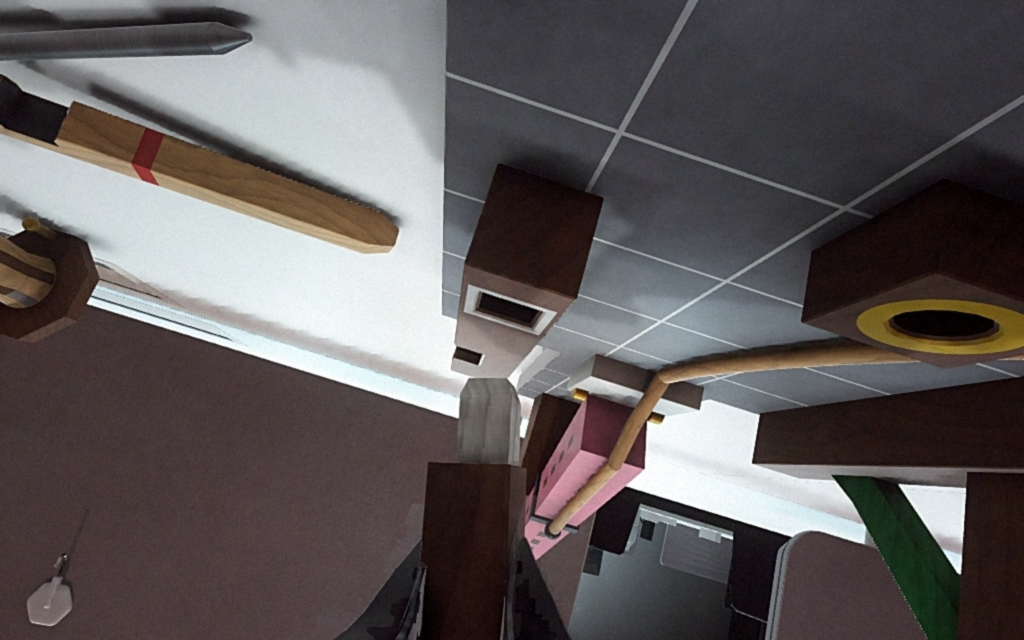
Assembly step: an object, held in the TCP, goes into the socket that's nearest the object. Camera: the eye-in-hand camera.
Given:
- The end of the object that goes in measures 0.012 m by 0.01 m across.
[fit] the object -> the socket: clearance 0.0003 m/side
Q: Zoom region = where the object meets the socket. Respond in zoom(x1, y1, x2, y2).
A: zoom(210, 190, 650, 630)
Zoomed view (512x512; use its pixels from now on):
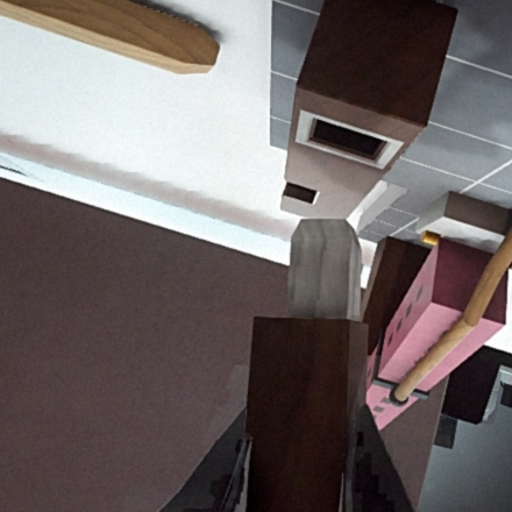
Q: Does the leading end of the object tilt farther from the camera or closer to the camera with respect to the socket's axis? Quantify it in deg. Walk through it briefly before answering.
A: If it were straight, the object would be seen about 81° from end-on
It's seen about 80° from end-on
Its tail end leans 81 - 80 = 1° closer to the camera, so its leading end points farther from the camera
Final answer: 1 degree farther
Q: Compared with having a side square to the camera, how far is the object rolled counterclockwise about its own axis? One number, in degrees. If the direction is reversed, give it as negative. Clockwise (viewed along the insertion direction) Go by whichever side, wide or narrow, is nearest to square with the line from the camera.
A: +12
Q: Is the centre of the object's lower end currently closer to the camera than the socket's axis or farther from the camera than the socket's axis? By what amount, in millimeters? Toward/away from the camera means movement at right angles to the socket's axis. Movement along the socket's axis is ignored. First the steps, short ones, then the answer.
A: Leading end at (328, 224), socket at (345, 142)
Gap along the axis ≈ 11.2 mm
Pushed straight in, it lands at (347, 163)
Its miss has a component of 19.9 px farther from the camera
Scale that way ≈ 1.56 px/mm
Offset = 19.9 / 1.56 = 12.8 mm
Final answer: 12.8 mm farther
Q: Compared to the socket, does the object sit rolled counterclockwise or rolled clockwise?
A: counterclockwise
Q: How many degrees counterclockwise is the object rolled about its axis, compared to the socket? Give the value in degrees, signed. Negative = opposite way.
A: +17
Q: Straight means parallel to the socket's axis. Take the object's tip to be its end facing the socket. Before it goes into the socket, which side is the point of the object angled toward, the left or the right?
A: It's angled toward the left.
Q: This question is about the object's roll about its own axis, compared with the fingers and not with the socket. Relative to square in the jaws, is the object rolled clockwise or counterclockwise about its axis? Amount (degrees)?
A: 8 degrees counterclockwise
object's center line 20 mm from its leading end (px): (322, 345)
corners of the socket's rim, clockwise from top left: (313, 118), (387, 142), (373, 162), (308, 141)
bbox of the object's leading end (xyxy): [297, 218, 358, 229]
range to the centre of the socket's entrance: 10.2 cm
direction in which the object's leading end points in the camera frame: [0.04, -0.96, 0.28]
